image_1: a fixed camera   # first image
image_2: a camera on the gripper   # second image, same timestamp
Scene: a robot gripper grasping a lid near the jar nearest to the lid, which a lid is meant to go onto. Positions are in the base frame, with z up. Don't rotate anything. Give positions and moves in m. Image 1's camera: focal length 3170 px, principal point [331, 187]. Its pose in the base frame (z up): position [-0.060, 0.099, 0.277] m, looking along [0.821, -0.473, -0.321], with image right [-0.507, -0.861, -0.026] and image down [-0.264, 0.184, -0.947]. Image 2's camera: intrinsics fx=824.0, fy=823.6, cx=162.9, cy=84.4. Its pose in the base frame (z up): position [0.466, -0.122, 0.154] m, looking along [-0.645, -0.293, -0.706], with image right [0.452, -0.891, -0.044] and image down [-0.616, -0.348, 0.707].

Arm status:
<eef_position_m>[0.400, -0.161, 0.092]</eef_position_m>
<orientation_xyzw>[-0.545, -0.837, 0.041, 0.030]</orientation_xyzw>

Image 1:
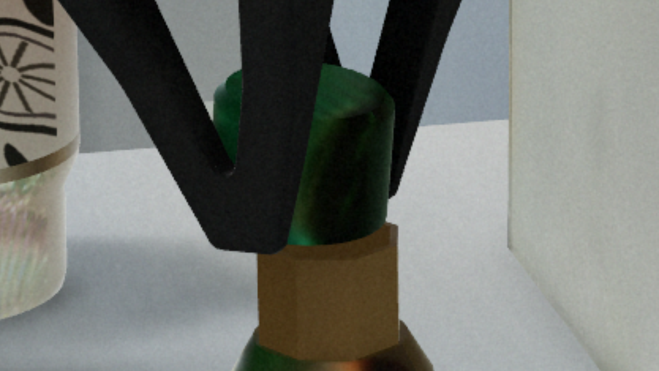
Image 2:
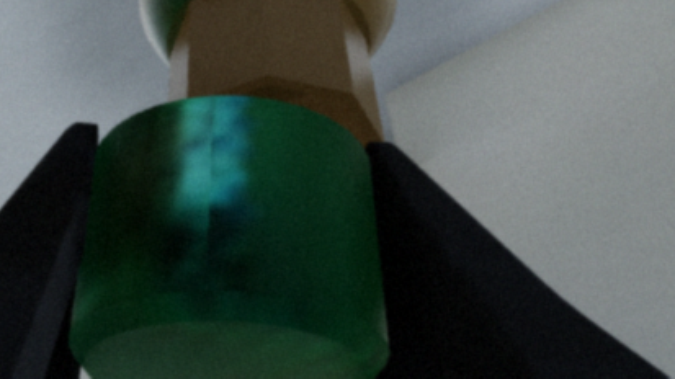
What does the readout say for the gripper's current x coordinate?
0.400

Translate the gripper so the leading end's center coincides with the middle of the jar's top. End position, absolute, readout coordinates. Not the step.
[0.400, -0.167, 0.086]
